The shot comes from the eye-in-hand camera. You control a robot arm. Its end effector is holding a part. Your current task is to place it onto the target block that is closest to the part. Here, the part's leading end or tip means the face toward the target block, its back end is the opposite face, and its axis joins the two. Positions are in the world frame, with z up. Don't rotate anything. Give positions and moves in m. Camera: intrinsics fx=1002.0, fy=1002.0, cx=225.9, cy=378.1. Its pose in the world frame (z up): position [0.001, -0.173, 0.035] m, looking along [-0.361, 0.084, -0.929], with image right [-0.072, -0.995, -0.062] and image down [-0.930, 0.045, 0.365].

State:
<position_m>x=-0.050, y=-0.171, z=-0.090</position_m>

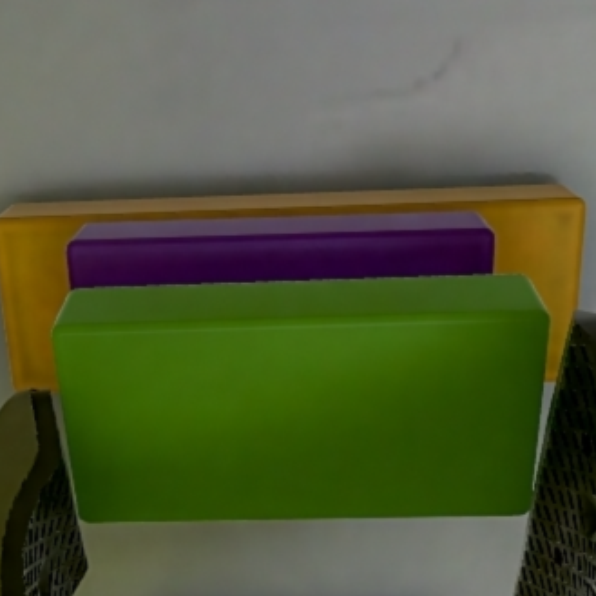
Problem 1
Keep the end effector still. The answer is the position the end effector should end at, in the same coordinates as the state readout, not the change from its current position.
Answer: x=-0.050, y=-0.171, z=-0.090
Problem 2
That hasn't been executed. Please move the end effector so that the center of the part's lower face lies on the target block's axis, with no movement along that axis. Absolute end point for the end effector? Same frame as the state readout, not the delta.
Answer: x=-0.047, y=-0.169, z=-0.090
